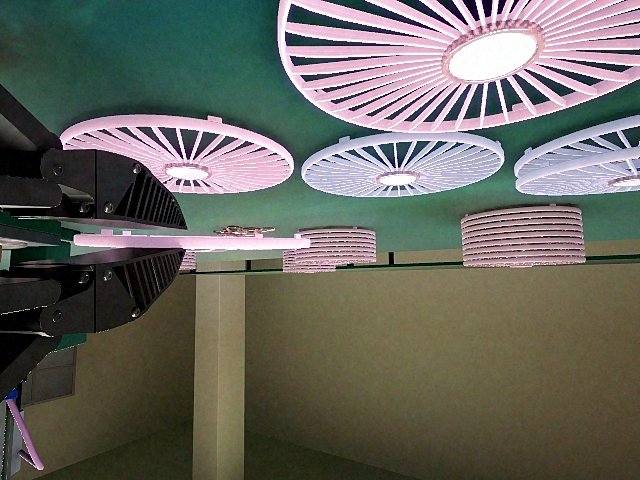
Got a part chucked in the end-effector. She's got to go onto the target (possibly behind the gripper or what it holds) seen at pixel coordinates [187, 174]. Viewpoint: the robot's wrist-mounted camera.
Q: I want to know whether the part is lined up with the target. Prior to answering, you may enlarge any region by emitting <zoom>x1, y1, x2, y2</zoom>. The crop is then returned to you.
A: <zoom>70, 50, 360, 340</zoom>
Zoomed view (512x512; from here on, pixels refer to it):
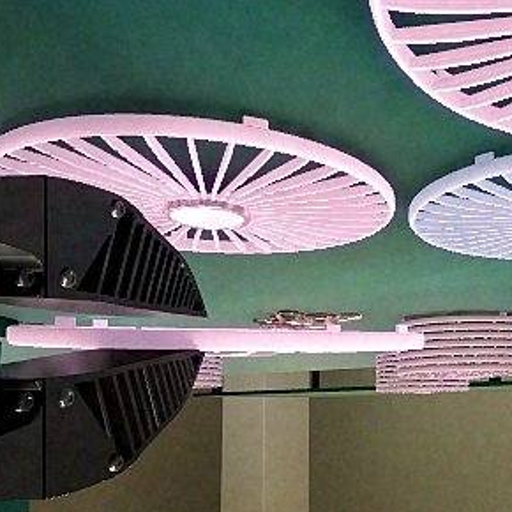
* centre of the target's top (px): (207, 220)
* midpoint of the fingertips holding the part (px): (157, 332)
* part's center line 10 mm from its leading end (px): (234, 348)
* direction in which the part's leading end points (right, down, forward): [0.02, -1.00, -0.01]
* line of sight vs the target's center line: 74 degrees
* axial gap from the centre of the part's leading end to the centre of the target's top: 39.0 mm
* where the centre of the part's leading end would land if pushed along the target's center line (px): (236, 219)

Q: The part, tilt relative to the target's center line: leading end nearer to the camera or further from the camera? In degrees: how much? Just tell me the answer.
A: nearer, 7 degrees

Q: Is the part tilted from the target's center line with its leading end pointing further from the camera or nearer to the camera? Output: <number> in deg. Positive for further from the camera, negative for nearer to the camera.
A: -7

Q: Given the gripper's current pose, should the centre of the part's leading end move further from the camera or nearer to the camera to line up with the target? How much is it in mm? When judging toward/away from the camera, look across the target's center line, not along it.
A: Hard to tell from this view: somewhere between 2.0 mm further and 13.0 mm further. A closer look or another angle would help.
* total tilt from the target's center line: 7 degrees
